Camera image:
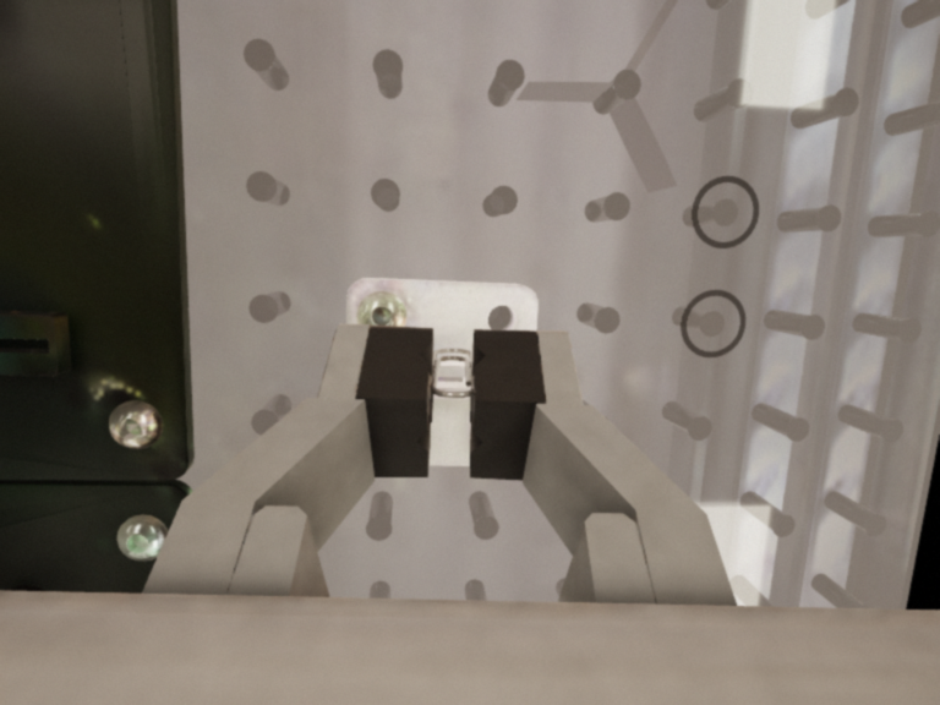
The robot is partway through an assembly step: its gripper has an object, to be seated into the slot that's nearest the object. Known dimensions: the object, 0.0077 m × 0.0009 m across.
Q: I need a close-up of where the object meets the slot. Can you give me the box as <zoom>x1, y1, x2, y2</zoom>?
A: <zoom>360, 290, 500, 430</zoom>
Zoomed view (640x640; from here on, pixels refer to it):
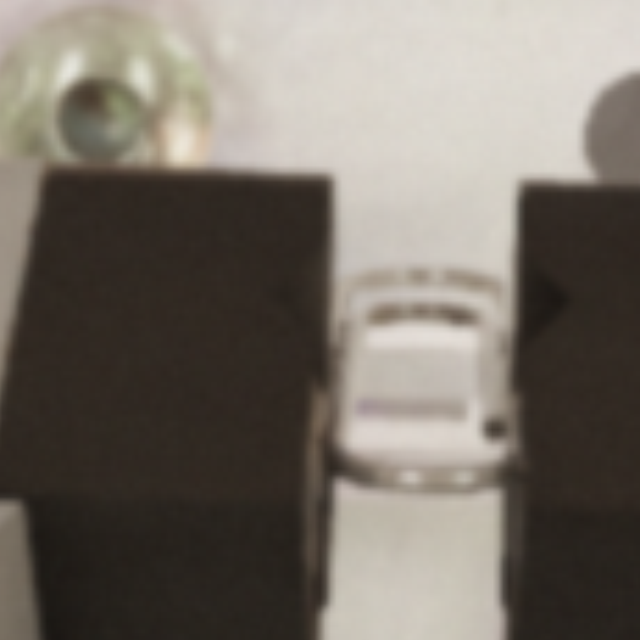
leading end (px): [425, 275]
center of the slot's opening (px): [374, 424]
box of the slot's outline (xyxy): [264, 397, 484, 452]
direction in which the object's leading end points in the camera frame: [-0.02, -0.18, 0.98]
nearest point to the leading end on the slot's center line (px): [378, 441]
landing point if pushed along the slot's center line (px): [419, 263]
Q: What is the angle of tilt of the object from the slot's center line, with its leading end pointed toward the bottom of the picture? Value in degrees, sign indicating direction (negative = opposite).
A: 0
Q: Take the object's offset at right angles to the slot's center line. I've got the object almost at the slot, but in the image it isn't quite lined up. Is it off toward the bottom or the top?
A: top
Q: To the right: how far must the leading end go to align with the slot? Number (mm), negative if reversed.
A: -2
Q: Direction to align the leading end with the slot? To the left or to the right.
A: left
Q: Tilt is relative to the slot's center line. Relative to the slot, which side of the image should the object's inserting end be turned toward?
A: Left
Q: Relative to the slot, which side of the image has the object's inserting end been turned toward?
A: Right
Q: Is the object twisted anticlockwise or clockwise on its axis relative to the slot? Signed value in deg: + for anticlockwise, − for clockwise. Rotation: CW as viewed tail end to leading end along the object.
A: 1
